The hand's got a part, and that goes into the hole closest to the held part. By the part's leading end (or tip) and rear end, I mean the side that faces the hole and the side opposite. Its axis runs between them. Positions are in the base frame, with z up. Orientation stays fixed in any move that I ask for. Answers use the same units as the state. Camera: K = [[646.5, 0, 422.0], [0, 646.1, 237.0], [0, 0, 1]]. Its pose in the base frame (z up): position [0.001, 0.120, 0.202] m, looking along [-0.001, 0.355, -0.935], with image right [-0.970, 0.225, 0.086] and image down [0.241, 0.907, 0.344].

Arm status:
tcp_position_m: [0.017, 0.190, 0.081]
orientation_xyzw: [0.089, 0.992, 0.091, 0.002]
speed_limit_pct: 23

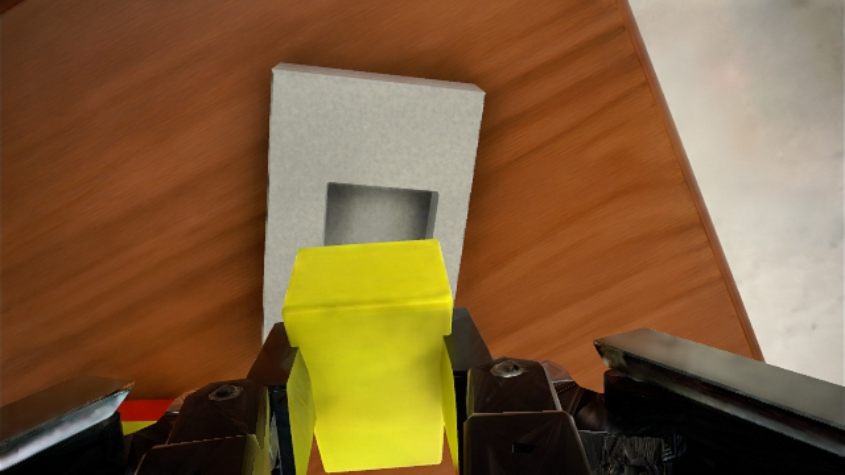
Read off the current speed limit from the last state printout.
23%
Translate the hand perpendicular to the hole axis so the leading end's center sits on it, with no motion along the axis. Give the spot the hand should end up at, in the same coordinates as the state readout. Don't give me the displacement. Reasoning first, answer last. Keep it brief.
Now at [0.017, 0.190, 0.081]
Move by [0.001, 0.005, 0.000]
x: 0.017 + 0.001 = 0.018
y: 0.190 + 0.005 = 0.195
z: 0.081 + 0.000 = 0.081
Answer: [0.018, 0.195, 0.081]
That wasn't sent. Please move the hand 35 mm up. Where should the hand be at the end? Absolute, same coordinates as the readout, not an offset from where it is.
[0.017, 0.190, 0.116]
